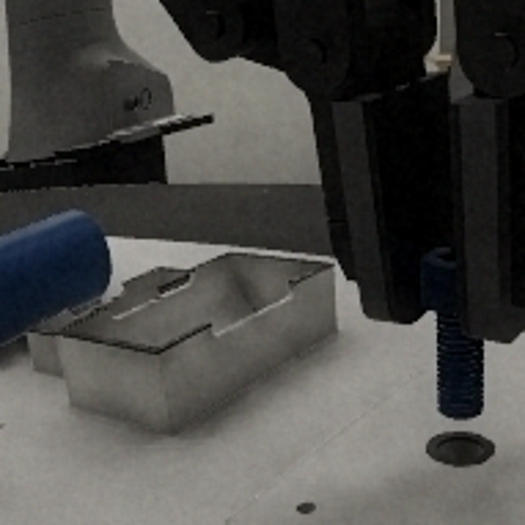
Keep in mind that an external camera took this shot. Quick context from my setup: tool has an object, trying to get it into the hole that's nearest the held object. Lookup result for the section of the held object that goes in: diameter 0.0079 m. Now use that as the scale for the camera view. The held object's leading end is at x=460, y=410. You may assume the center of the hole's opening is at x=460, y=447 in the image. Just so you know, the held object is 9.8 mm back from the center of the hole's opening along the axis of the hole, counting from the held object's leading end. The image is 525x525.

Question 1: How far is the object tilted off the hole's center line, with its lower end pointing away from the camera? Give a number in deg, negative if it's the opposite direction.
0.9

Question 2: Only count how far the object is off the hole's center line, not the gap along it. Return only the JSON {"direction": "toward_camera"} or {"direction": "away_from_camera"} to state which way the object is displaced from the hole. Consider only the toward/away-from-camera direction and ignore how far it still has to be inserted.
{"direction": "toward_camera"}

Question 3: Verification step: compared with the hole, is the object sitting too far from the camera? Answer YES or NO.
NO
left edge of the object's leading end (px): x=437, y=410
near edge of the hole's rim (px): x=460, y=460
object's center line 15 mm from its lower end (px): x=460, y=330
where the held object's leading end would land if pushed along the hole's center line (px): x=460, y=458
